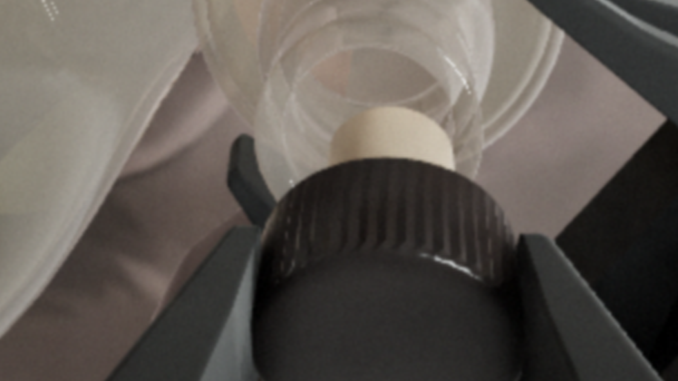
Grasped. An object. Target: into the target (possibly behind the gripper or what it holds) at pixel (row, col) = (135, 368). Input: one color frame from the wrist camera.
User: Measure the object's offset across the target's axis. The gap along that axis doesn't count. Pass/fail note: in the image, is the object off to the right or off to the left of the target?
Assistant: Off to the right
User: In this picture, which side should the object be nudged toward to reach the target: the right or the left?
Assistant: It should be nudged toward the left.
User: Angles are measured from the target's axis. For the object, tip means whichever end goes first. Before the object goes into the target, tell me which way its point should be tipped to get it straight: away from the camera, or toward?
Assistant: Away
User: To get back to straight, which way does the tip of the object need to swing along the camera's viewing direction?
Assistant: Away from the camera
